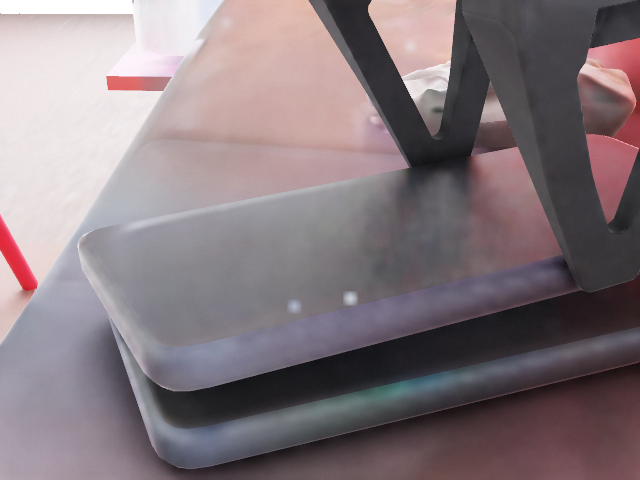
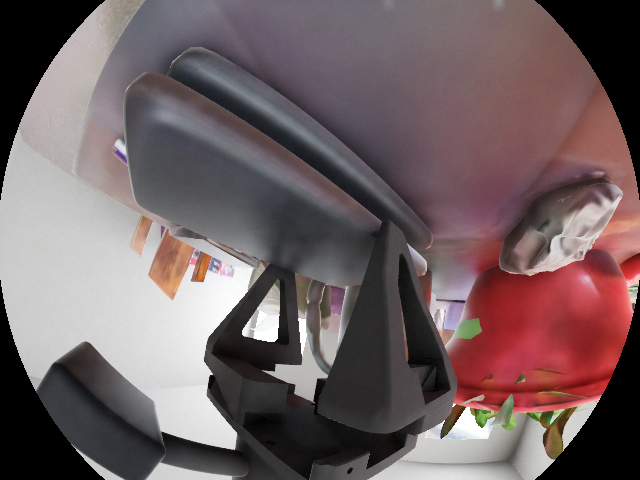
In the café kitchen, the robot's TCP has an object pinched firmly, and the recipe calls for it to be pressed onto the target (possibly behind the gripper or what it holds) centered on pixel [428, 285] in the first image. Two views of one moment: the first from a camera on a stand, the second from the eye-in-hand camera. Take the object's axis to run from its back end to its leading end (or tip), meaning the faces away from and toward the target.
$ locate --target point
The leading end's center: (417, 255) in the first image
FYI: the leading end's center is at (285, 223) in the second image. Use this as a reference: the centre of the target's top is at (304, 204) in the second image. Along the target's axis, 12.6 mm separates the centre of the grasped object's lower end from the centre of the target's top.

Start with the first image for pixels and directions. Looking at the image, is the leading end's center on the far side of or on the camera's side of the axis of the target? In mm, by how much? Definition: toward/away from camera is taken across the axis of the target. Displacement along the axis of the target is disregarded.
camera's side, 6 mm
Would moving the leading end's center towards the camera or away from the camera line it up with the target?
away
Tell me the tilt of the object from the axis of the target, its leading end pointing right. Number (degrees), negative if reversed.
4.5
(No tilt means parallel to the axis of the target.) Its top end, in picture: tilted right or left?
left
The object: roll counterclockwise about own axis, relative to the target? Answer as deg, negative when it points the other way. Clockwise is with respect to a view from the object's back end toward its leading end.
0.0
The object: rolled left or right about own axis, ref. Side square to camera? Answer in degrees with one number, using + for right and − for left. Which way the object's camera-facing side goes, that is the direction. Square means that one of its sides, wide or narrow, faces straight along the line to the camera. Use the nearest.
23.4
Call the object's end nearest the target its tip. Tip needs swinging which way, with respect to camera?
Away from the camera.
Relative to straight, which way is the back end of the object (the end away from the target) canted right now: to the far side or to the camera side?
Far side
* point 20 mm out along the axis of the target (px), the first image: (431, 220)
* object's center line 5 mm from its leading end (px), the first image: (416, 237)
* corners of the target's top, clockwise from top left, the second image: (172, 51), (435, 249), (347, 257), (151, 162)
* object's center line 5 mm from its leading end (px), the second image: (283, 231)
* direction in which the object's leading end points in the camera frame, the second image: [0.13, -0.90, 0.42]
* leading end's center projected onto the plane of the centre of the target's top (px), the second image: (291, 201)
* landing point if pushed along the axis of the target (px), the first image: (415, 296)
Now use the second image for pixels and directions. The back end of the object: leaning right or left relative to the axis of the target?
right
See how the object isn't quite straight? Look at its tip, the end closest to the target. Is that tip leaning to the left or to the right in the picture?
Left
